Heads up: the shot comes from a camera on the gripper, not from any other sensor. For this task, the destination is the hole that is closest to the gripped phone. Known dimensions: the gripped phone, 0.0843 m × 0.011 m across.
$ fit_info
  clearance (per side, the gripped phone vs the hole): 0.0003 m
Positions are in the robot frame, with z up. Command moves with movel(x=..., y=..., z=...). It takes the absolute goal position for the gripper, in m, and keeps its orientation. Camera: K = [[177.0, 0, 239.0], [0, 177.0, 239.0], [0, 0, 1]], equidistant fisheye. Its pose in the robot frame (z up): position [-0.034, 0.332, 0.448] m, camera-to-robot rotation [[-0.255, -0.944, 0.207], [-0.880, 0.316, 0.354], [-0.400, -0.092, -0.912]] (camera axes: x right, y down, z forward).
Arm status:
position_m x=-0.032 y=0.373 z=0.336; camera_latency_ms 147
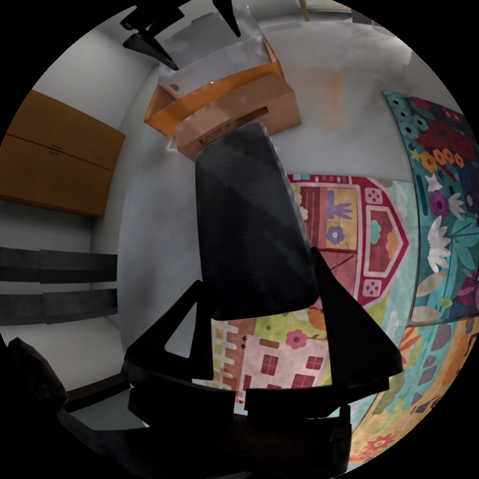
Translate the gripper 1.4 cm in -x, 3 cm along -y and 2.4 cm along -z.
movel(x=-0.046, y=0.343, z=0.312)
